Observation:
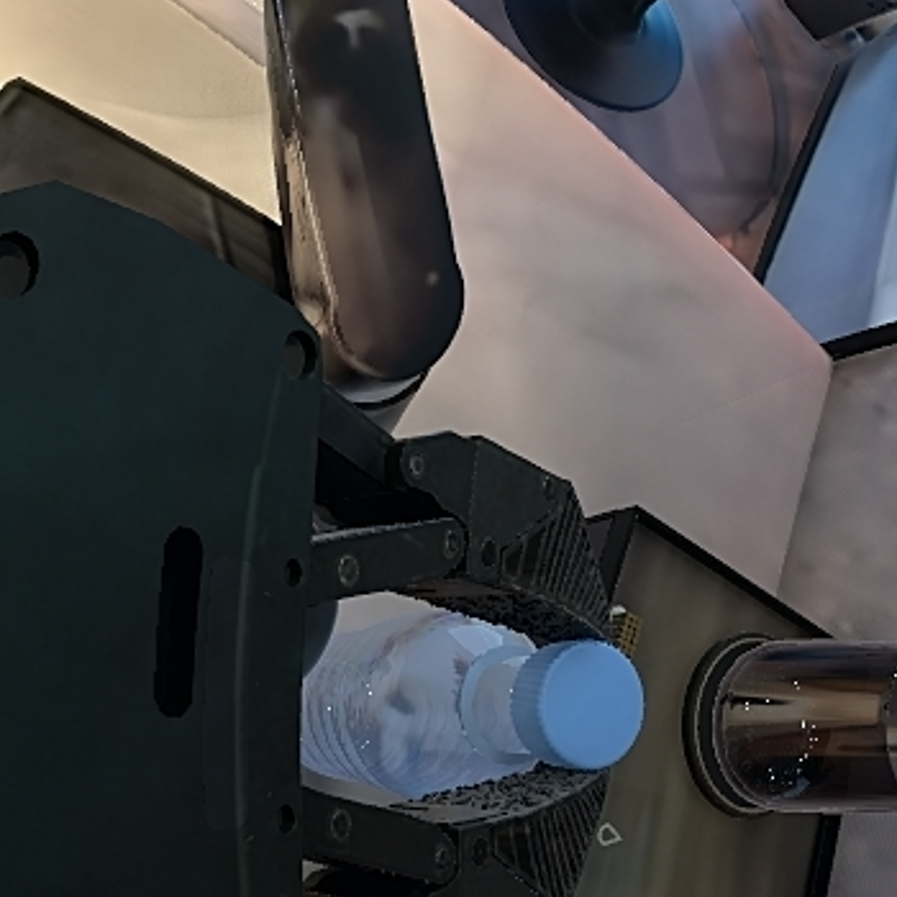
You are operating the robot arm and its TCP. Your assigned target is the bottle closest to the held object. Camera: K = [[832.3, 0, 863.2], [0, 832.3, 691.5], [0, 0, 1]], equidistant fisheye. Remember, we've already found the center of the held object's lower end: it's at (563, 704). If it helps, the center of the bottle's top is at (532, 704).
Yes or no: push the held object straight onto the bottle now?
No. Swing the held object's back end 3.4° farther from the camera, pivoting on its leading end. Then guide it straight on.
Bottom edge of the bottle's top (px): (533, 754)
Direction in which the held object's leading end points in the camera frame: [-0.79, 0.00, 0.62]
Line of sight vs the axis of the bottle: 32.5°
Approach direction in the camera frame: [-0.82, 0.02, 0.57]
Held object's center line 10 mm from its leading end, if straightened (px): (587, 704)
